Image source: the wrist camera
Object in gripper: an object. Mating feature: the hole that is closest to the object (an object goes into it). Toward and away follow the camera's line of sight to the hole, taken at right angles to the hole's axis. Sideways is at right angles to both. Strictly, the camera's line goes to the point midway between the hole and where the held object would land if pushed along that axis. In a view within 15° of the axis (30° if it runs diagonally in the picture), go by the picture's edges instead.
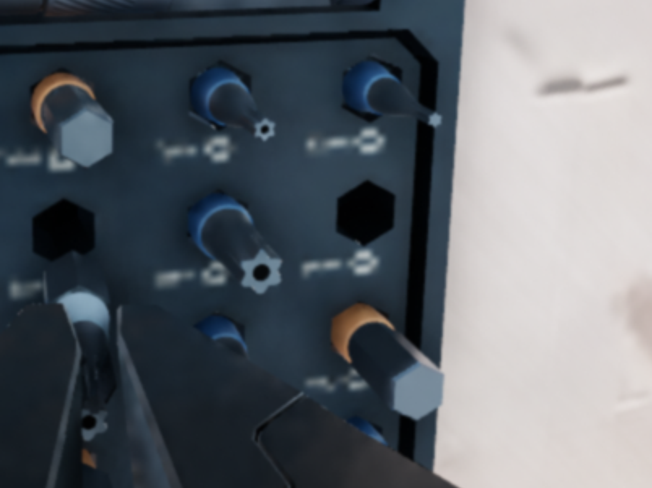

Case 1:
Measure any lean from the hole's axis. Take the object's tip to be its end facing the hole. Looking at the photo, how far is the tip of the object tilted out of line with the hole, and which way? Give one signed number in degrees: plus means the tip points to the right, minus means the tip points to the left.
6°
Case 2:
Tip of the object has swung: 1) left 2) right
2
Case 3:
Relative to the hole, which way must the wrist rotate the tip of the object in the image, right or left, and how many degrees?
Left, 6 degrees
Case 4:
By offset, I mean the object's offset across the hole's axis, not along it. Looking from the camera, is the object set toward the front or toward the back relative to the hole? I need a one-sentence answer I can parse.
It is set toward the back.
